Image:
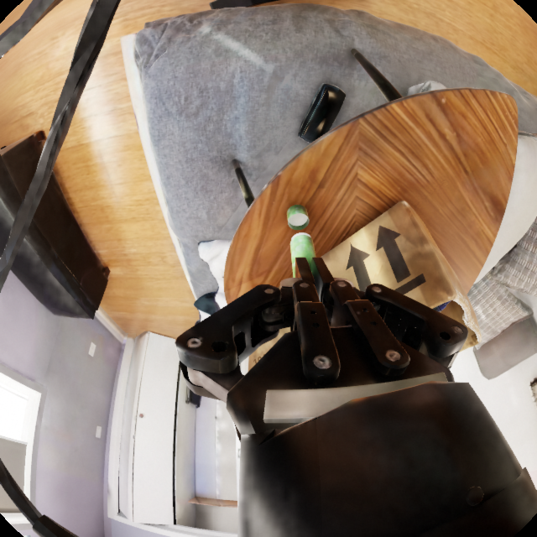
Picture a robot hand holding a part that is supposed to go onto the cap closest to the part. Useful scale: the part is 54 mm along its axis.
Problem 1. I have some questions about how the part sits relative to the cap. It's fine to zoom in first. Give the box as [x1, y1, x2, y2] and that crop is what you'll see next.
[250, 190, 350, 290]
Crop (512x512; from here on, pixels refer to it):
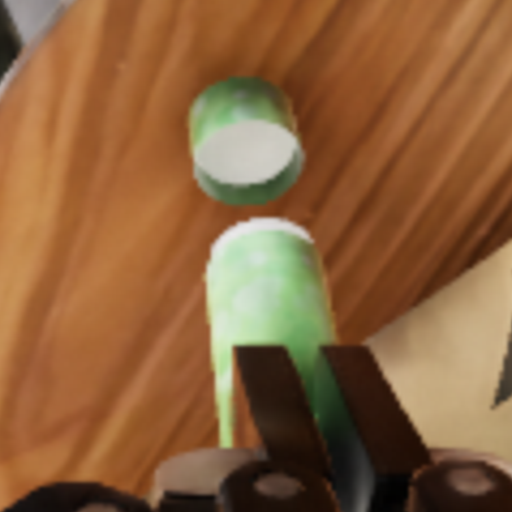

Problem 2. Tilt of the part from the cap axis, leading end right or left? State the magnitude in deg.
Right, 1°

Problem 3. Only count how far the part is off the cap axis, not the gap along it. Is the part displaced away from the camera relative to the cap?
Yes

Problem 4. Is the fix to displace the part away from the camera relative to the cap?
No
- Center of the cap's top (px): (246, 147)
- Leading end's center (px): (261, 252)
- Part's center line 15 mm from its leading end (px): (272, 322)
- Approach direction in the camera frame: [-0.03, -0.76, 0.65]
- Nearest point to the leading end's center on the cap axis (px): (263, 242)
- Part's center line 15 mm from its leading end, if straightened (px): (273, 321)
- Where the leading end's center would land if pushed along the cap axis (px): (244, 156)
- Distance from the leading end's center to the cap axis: 2 mm
